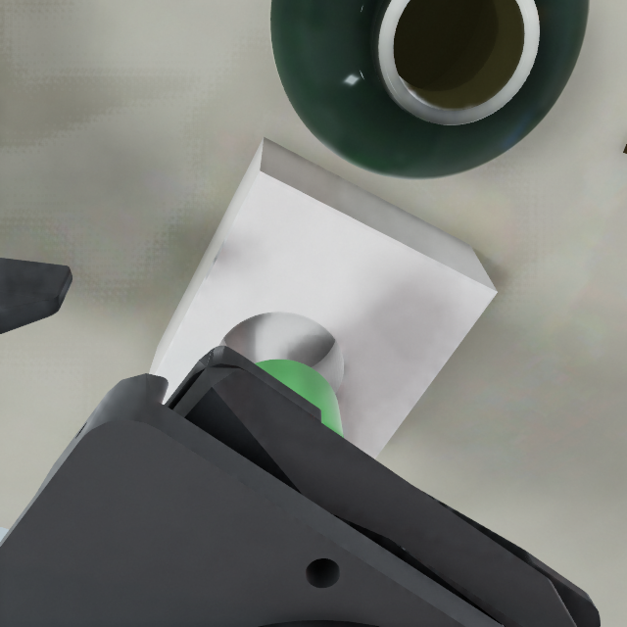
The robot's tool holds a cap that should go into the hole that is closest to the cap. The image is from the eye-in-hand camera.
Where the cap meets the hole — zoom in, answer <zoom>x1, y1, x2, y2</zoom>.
<zoom>170, 240, 450, 520</zoom>
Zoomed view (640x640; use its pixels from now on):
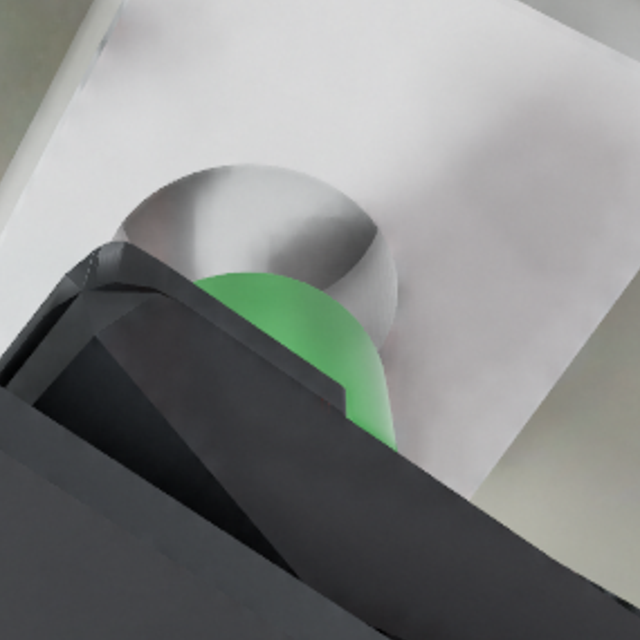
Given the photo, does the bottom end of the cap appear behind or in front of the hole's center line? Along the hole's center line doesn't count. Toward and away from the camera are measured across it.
behind
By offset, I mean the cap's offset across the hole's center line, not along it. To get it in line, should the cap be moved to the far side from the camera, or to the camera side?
To the camera side, 9.6 mm.
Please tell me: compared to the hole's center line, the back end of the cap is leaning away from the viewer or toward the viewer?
toward
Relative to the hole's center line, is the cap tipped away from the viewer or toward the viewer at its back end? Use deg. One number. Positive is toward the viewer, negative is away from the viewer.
10
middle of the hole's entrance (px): (249,294)
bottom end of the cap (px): (247,400)
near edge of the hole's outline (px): (251,164)
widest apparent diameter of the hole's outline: 298 px
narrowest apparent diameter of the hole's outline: 249 px
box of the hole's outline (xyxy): [100, 164, 397, 414]
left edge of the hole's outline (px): (99,292)
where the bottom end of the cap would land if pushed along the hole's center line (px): (248,353)
